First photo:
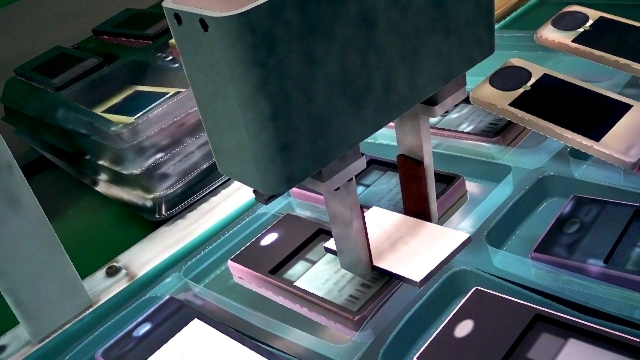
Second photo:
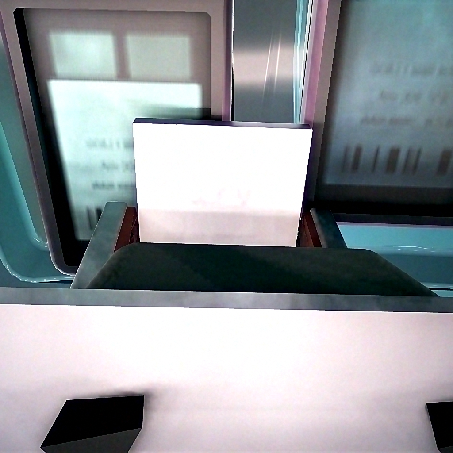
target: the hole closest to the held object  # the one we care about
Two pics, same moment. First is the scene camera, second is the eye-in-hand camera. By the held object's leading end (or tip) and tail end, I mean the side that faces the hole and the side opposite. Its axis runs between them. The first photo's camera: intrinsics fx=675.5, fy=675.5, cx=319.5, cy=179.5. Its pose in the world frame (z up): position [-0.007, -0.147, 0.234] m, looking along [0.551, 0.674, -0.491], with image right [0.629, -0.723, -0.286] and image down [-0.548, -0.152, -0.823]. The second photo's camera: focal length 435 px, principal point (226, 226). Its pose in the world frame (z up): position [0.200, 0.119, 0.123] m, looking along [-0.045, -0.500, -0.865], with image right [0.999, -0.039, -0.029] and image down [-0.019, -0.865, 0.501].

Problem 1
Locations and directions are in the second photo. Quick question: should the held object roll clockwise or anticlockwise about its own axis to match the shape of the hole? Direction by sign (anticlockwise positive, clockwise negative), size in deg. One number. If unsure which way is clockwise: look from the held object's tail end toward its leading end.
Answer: 1.3

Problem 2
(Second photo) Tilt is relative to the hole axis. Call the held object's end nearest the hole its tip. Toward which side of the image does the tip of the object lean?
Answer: Left

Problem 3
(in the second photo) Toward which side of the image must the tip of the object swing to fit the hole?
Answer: Right

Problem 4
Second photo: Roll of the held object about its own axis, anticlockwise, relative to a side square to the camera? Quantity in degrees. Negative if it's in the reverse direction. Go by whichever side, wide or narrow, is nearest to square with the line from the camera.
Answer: -2.7

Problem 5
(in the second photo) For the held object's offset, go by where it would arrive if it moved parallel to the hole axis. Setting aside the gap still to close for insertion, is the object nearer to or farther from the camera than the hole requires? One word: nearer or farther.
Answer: farther

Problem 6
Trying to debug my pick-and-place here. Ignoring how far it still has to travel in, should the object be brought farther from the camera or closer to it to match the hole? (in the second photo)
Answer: Closer

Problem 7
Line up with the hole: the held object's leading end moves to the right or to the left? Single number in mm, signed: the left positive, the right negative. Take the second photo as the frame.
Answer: 29

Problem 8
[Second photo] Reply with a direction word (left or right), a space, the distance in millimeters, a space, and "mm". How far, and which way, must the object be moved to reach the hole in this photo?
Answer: left 29 mm

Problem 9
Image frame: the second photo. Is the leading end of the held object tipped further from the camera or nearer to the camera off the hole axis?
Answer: Further

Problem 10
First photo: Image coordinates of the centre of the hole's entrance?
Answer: (336, 266)

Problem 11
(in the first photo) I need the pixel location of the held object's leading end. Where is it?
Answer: (395, 247)

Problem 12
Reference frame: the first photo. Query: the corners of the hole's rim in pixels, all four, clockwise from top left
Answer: (266, 272), (320, 226), (413, 258), (357, 313)

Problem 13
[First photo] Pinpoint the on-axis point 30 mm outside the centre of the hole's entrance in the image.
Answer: (320, 221)

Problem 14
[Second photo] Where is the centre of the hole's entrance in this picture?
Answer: (126, 158)

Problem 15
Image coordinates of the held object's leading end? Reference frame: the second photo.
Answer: (218, 240)

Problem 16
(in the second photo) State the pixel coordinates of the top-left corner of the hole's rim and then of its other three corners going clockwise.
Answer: (11, 5), (213, 10), (211, 271), (64, 266)

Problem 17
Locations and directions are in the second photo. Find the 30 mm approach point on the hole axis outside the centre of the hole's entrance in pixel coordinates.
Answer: (92, 214)

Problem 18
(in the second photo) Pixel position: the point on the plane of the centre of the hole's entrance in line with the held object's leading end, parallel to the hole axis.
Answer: (218, 236)

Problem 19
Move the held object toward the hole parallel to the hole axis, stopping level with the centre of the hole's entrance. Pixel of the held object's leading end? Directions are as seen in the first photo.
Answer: (396, 250)

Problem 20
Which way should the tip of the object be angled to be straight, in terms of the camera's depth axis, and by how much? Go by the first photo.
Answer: Away from the camera, 2.5°

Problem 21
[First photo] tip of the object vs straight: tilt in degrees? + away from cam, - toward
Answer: -2.5°

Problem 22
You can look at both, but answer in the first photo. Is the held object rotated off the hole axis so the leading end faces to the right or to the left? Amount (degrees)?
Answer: 1.9° left

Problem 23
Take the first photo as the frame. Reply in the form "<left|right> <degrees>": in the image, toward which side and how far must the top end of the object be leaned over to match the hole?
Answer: left 1.9
